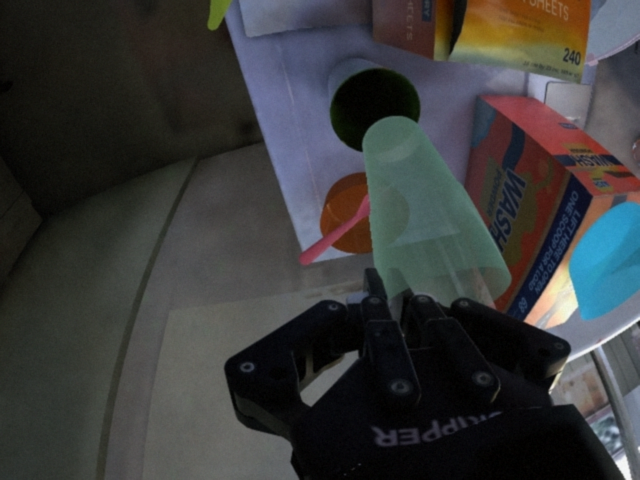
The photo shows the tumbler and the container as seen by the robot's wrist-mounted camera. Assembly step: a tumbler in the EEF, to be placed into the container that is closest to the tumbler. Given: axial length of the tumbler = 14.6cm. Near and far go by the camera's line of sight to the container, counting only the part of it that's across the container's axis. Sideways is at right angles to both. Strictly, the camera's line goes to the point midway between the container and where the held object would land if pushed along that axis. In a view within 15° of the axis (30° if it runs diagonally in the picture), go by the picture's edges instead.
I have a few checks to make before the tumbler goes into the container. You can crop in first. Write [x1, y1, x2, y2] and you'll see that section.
[240, 20, 590, 370]
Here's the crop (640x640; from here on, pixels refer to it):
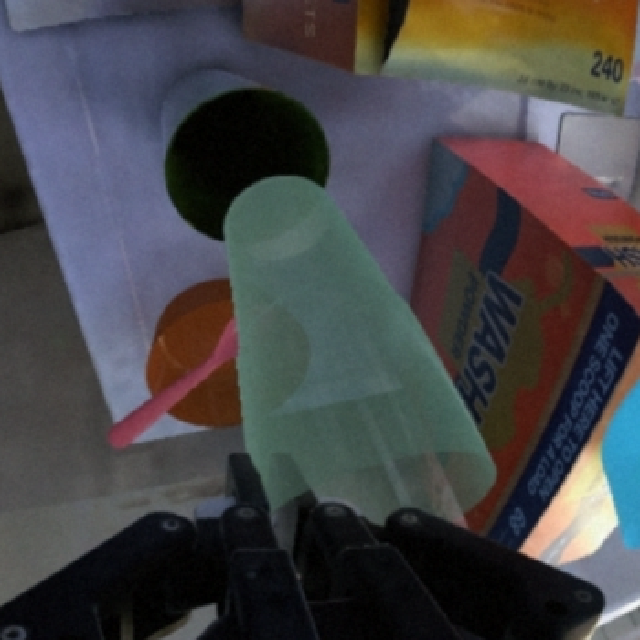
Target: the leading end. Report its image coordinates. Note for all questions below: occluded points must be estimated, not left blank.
[279, 221]
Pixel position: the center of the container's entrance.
[250, 169]
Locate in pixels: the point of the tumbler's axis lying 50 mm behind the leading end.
[307, 295]
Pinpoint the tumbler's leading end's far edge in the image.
[302, 256]
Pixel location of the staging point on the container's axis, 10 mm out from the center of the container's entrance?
[255, 177]
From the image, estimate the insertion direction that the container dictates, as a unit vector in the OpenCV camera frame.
[-0.07, -0.70, 0.71]
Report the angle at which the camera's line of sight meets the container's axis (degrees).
24 degrees
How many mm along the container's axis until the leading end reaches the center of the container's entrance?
8 mm
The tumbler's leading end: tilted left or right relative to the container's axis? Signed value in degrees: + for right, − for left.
7
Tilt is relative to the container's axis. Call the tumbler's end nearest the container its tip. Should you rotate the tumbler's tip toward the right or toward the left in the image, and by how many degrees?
Toward the left, 7°
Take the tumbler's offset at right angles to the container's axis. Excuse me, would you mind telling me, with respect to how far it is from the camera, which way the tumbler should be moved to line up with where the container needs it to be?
Nearer the camera
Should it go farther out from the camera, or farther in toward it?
Farther in toward the camera, 27 mm.
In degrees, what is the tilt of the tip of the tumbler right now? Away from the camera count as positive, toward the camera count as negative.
-8°
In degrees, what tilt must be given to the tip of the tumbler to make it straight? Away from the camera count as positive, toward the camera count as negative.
+8°
